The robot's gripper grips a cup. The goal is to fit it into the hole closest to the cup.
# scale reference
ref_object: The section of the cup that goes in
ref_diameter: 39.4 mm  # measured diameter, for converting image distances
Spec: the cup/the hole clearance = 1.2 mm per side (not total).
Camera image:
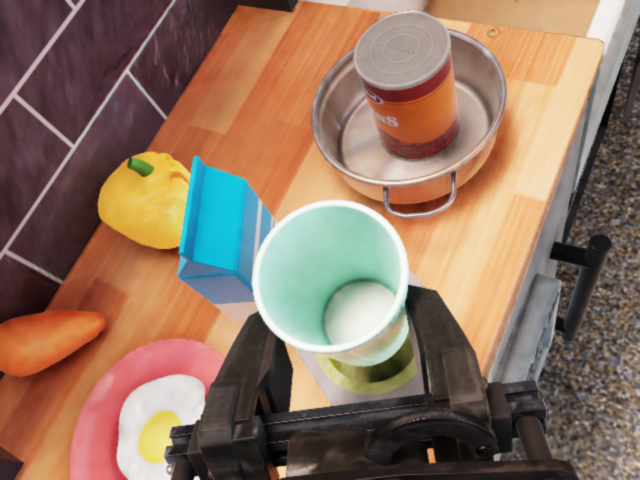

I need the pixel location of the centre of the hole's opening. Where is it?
[370, 333]
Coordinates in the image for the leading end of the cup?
[363, 320]
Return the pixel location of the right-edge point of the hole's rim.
[419, 329]
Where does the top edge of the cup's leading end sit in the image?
[361, 276]
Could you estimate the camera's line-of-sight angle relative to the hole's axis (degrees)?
20.4 degrees
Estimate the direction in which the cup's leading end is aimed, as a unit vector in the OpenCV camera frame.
[0.23, 0.34, 0.91]
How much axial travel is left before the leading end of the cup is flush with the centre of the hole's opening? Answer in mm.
16 mm
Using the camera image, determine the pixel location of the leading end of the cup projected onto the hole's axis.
[362, 321]
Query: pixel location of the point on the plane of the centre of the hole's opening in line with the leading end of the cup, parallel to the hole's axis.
[371, 331]
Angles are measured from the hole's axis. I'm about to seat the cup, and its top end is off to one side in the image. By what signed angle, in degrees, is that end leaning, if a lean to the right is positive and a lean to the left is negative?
2.8°
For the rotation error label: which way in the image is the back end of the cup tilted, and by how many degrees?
Right, 2.8°
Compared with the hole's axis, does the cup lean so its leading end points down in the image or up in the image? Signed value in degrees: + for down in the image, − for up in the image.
-5.9
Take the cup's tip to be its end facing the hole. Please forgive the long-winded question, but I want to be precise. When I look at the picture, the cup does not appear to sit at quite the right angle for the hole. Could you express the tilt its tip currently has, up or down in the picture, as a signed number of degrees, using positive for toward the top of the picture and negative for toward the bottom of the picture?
+5.9°
